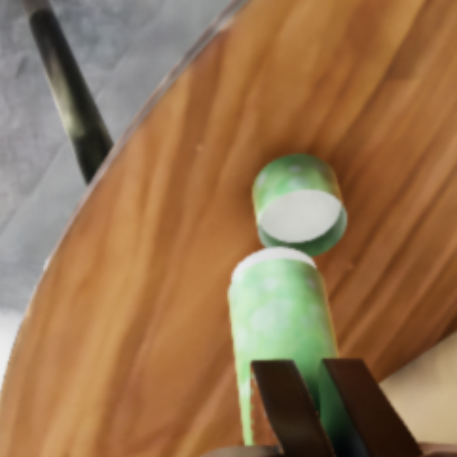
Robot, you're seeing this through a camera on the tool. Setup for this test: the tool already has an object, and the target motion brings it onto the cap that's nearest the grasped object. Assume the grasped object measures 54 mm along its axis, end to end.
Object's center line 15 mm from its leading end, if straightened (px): (282, 326)
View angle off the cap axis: 38.2 deg
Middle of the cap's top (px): (299, 211)
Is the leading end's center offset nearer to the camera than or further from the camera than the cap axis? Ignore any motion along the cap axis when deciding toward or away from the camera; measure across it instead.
Nearer
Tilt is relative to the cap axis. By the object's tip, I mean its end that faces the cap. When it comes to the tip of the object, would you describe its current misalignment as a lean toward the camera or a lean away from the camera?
Toward
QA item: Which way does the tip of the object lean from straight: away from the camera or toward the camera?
The tip leans 7.5° toward the camera.
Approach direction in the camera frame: [0.02, -0.65, 0.76]
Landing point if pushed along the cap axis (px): (261, 203)
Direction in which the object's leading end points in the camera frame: [0.00, -0.74, 0.67]
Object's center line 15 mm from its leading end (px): (283, 334)
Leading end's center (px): (273, 272)
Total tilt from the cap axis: 7.5 deg
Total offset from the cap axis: 8.5 mm
